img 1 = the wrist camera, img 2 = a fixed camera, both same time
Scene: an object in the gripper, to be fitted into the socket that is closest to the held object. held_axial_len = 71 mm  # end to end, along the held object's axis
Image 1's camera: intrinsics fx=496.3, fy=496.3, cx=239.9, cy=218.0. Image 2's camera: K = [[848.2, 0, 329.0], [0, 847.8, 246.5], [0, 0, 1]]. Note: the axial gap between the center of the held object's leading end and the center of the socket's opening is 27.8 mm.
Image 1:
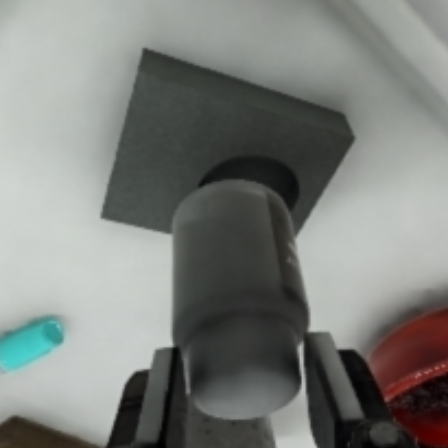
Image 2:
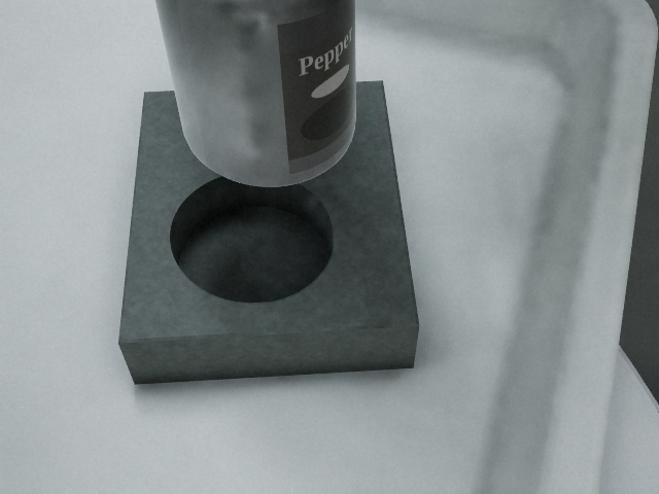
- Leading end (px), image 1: (230, 221)
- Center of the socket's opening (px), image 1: (248, 196)
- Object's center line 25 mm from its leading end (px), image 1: (235, 269)
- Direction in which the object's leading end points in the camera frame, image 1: [-0.08, -0.65, 0.75]
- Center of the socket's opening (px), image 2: (252, 233)
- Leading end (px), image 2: (269, 125)
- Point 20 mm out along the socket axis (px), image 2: (245, 183)
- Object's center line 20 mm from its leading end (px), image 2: (264, 62)
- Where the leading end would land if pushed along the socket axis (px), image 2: (275, 198)
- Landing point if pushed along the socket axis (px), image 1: (227, 177)
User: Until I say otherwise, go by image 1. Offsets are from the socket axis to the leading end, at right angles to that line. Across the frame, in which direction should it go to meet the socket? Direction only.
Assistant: right
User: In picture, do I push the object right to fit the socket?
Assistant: Yes
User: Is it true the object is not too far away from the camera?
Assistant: Yes
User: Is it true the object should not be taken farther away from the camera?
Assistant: No
